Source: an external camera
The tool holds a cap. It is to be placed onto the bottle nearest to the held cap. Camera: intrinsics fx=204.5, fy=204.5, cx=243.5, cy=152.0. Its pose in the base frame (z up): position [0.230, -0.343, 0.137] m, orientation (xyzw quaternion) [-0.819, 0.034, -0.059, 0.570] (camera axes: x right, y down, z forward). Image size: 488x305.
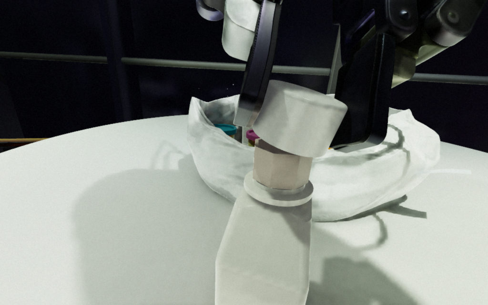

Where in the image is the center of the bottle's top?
(283, 144)

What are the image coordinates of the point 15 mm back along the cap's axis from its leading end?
(303, 100)

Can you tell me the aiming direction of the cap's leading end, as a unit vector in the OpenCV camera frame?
[-0.26, 0.85, 0.45]

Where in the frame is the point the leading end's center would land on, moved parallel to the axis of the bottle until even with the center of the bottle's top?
(287, 146)

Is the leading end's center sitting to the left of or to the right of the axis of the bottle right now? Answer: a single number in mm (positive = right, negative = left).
1.9

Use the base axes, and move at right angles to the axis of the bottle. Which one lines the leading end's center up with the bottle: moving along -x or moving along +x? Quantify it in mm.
-x, 1.0 mm

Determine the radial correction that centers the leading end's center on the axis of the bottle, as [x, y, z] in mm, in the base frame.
[-1.0, 2.7, 0.0]

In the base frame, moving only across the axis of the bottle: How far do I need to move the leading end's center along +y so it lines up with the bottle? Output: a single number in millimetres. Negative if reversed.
2.7

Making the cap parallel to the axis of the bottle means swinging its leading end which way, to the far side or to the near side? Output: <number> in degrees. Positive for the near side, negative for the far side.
5

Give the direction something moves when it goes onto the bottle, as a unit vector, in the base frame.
[0.00, 0.00, -1.00]
